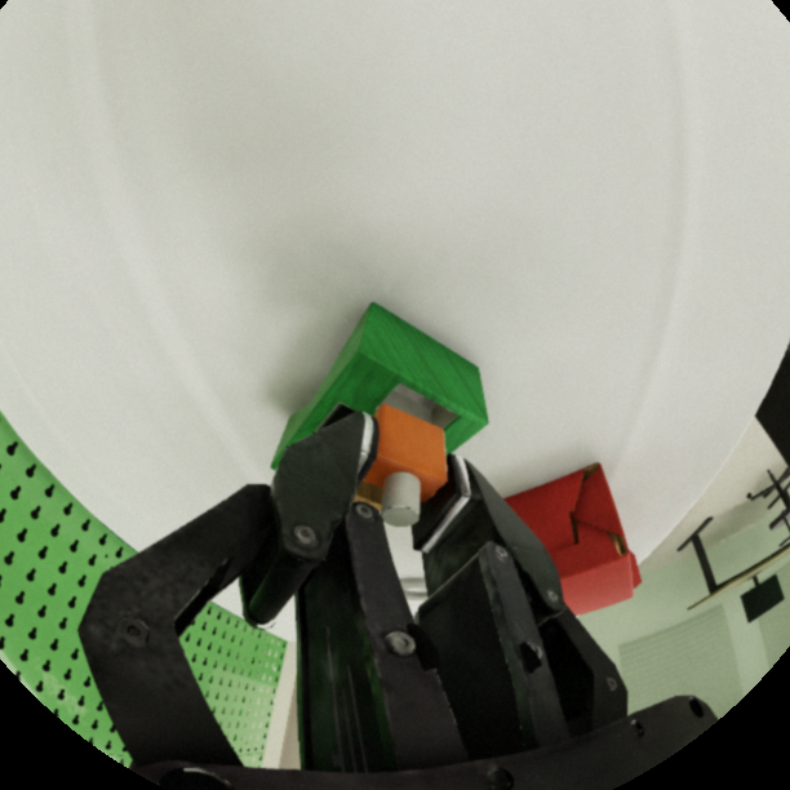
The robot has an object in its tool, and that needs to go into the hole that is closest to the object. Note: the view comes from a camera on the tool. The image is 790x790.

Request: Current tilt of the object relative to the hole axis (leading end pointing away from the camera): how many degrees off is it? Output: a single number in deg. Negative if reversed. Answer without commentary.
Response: 6
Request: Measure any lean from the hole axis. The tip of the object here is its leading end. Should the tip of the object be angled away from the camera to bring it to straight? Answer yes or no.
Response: no
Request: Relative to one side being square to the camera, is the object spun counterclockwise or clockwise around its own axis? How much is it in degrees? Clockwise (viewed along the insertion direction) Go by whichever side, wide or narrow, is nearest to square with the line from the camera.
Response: clockwise, 26 degrees
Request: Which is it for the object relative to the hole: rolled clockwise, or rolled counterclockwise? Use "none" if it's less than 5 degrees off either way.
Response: counterclockwise
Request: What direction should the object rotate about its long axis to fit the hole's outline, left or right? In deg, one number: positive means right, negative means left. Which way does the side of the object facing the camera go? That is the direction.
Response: 7
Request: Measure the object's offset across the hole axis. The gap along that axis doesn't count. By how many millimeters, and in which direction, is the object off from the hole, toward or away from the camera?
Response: 4 mm toward the camera
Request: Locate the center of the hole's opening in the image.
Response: x=417, y=414
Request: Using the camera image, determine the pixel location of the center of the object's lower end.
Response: x=405, y=427
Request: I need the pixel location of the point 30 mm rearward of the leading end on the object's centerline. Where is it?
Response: x=401, y=499
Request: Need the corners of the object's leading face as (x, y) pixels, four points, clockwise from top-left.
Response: x=383, y=400, x=445, y=427, x=425, y=451, x=365, y=426
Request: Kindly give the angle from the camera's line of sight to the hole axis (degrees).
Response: 45 degrees
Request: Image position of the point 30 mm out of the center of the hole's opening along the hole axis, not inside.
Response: x=414, y=483
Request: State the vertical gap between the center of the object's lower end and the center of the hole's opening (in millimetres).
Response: 10 mm
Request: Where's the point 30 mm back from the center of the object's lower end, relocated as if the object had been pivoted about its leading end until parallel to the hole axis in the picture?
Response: x=399, y=506
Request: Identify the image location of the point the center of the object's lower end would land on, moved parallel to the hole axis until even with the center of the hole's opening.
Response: x=406, y=406
